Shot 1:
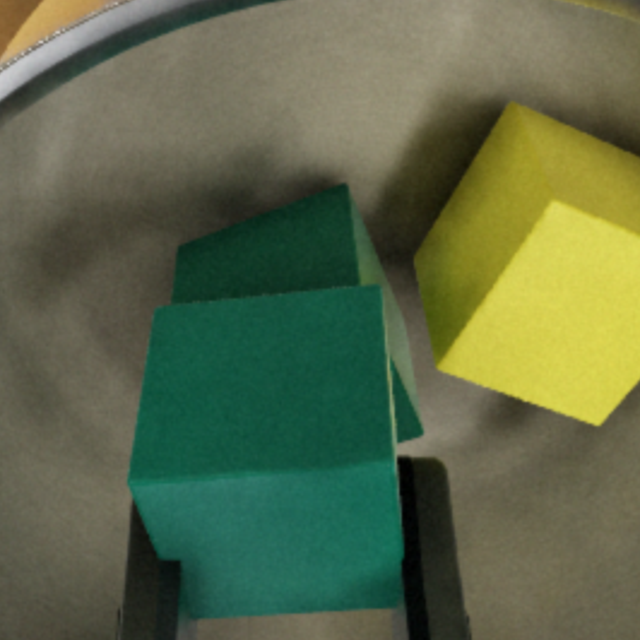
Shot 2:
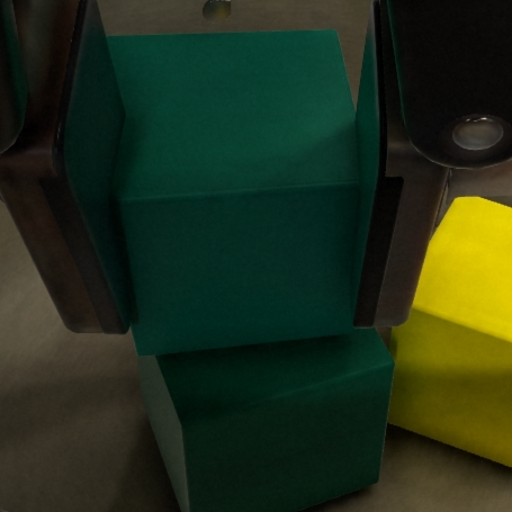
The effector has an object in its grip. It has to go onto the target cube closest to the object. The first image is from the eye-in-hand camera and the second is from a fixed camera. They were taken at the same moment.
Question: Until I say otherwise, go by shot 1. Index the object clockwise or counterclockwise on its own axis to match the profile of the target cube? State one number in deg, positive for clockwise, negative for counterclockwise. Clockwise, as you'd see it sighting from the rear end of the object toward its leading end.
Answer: -14

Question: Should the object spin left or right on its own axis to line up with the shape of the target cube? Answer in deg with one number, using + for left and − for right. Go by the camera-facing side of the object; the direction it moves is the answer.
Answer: 14

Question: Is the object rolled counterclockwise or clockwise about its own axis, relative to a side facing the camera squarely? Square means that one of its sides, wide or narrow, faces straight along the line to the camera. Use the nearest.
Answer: Counterclockwise

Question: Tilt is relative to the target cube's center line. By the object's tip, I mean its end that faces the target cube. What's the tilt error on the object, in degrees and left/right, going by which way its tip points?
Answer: 2° right

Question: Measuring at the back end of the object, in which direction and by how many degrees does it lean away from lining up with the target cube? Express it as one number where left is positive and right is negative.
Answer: +2°

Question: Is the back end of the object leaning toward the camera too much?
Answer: No

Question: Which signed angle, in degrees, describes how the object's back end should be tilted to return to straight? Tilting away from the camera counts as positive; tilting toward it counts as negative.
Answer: -6°

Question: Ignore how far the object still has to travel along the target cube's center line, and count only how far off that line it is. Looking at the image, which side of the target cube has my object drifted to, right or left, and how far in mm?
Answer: Left, 2.2 mm

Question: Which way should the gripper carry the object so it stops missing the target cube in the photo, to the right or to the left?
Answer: It should carry it to the right.

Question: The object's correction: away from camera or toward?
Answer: Away from the camera.

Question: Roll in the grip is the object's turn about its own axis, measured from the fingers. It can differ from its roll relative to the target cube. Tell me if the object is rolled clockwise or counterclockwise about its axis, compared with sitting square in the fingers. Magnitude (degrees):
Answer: Counterclockwise, 7°
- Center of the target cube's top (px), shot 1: (298, 398)
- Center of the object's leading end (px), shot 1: (282, 374)
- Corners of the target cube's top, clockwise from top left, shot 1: (160, 356), (360, 286), (426, 437), (246, 492)
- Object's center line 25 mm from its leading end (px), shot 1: (278, 521)
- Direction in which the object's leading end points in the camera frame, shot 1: [0.03, -0.75, 0.67]
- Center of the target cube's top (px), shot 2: (258, 316)
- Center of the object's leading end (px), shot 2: (245, 263)
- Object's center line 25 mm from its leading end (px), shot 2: (233, 131)
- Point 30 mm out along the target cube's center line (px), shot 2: (257, 142)
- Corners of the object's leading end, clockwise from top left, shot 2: (135, 197), (334, 183), (363, 334), (136, 359)
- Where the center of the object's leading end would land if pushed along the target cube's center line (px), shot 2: (245, 279)
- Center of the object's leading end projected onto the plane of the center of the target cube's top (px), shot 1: (282, 359)
